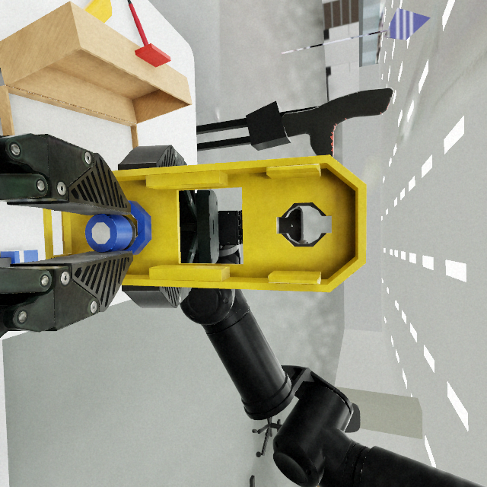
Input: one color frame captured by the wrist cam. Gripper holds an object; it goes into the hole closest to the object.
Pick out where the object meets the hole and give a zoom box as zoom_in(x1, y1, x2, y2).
zoom_in(80, 200, 180, 300)
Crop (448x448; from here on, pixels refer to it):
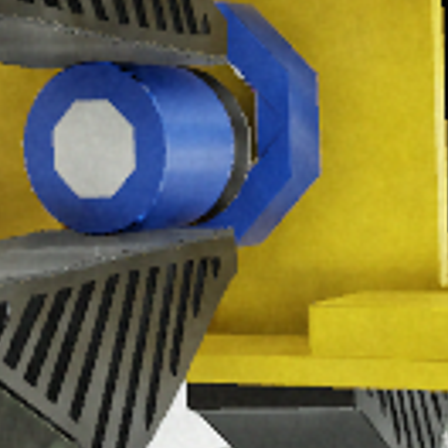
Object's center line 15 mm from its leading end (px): (117, 148)

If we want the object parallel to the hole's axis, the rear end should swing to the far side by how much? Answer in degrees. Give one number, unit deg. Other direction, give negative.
-1
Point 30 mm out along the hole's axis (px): (34, 129)
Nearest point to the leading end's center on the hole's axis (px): (136, 126)

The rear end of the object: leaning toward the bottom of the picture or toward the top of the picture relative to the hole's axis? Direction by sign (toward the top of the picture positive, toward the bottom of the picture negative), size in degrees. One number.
1
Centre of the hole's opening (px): (182, 125)
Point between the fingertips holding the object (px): (132, 148)
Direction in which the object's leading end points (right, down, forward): [0.27, -0.05, 0.96]
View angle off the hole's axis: 36°

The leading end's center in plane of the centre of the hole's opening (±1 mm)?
No

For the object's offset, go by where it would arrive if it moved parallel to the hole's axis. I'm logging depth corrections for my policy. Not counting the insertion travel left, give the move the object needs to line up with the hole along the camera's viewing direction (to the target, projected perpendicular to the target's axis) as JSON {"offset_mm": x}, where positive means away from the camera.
{"offset_mm": 8.7}

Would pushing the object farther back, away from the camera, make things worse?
No
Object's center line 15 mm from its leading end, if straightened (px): (119, 149)
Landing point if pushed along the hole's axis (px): (235, 143)
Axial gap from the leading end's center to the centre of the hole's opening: 10.3 mm
